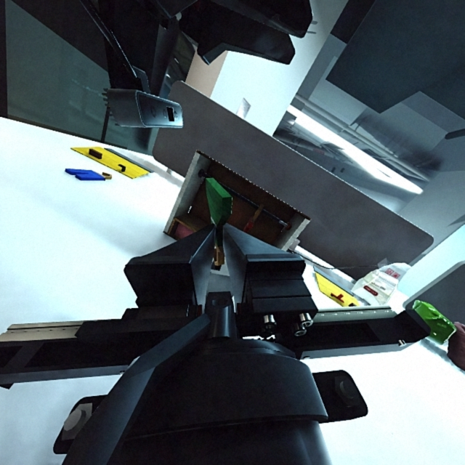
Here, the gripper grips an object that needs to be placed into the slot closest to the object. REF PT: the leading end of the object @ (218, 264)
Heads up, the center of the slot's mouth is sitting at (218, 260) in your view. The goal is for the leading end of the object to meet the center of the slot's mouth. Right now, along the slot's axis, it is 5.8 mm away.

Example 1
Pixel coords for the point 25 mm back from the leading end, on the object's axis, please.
(217, 247)

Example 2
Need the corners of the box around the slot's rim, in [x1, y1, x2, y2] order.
[210, 252, 224, 269]

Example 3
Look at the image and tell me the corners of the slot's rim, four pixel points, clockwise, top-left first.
(217, 252), (224, 254), (219, 269), (210, 268)

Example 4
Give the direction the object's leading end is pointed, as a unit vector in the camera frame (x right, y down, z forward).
[-0.05, 0.81, 0.58]

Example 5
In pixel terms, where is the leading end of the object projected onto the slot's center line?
(218, 257)

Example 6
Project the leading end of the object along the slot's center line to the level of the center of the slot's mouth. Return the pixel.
(218, 268)

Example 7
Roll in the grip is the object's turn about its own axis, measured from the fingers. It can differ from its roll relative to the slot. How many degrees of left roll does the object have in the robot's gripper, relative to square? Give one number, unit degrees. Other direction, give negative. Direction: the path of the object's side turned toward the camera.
-18

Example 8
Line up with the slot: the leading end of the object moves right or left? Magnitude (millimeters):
0.2 mm right

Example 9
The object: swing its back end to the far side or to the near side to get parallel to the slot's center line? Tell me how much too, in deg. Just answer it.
1° to the far side

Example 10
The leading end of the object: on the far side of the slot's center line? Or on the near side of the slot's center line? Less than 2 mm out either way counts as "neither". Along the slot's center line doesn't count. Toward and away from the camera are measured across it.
near side

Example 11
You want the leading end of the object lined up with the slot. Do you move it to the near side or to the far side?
far side

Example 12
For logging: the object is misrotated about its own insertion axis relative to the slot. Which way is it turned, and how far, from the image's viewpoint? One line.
counterclockwise 33 degrees
